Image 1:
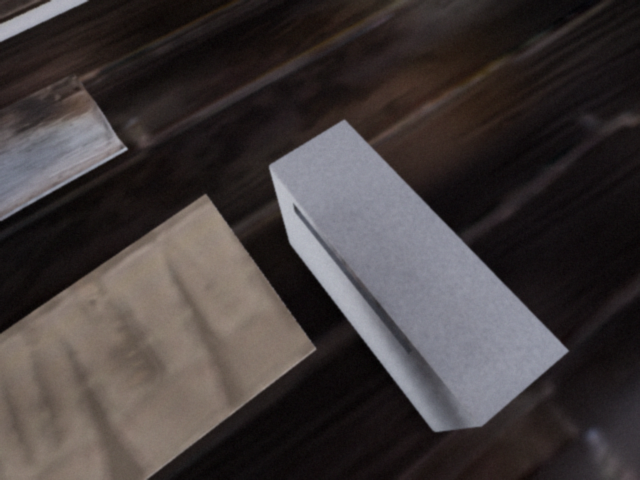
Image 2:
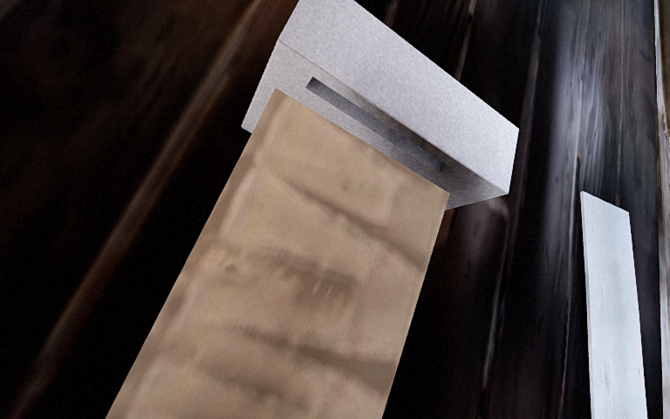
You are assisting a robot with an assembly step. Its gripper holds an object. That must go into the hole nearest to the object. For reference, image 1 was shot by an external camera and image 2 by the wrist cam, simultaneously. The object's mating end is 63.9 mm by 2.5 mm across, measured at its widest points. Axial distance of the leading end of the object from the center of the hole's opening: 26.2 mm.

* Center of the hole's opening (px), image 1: (347, 273)
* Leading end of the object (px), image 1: (256, 265)
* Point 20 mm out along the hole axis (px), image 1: (301, 305)
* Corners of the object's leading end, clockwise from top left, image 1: (205, 193), (208, 197), (316, 349), (315, 347)
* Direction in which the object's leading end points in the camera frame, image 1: [0.80, -0.58, 0.13]
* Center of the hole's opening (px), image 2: (382, 130)
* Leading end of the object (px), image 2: (369, 146)
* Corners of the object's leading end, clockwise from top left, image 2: (275, 87), (449, 193), (444, 194), (273, 91)
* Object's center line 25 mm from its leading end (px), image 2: (340, 221)
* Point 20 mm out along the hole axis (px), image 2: (368, 171)
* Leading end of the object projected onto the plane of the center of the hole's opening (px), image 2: (392, 82)
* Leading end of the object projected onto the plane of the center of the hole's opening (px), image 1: (324, 220)
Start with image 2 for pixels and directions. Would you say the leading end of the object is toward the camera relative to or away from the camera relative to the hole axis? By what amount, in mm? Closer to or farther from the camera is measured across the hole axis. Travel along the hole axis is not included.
26.0 mm toward
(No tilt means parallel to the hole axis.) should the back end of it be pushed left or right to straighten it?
right
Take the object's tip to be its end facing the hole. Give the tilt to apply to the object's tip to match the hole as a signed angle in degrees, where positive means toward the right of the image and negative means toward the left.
-1.8°
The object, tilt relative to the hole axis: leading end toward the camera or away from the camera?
Toward
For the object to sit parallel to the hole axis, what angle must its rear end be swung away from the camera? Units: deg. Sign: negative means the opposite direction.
-5.0
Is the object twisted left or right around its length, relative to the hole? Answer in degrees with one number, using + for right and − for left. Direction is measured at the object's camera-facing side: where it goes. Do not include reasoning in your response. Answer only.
-0.8
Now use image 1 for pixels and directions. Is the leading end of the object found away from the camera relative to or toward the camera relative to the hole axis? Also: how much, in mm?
17.5 mm toward
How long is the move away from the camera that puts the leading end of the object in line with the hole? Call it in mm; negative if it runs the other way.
17.5
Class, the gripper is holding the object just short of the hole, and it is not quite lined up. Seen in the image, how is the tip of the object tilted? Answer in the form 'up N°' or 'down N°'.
up 2.0°
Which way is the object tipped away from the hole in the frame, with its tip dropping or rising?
rising
